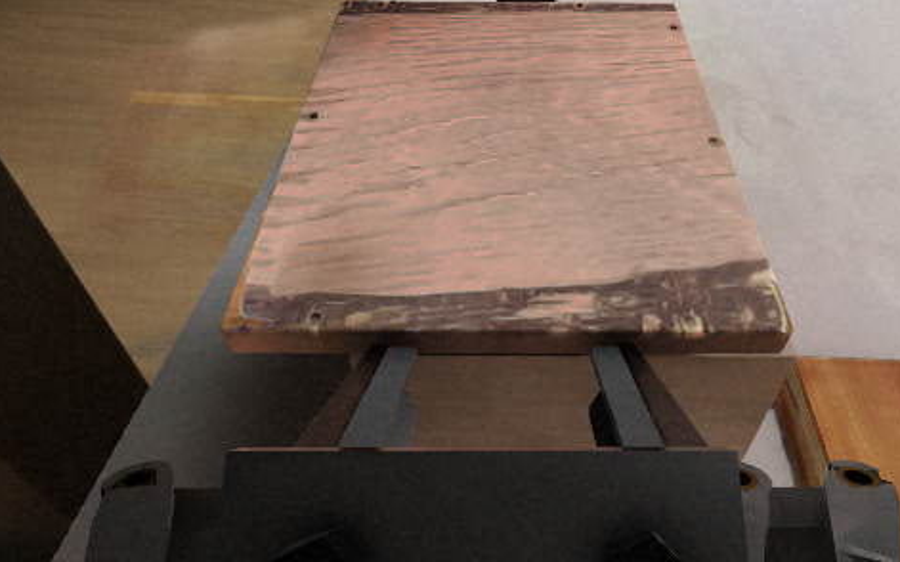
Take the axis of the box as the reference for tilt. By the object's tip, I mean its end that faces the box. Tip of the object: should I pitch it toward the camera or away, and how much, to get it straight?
Toward, 4°
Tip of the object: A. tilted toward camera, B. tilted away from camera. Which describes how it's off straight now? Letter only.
B
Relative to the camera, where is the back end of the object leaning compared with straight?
Toward the camera
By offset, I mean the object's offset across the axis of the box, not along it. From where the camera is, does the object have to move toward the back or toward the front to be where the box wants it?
back
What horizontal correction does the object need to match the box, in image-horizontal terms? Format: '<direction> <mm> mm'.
right 20.5 mm
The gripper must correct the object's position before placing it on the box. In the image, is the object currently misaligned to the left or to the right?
To the left
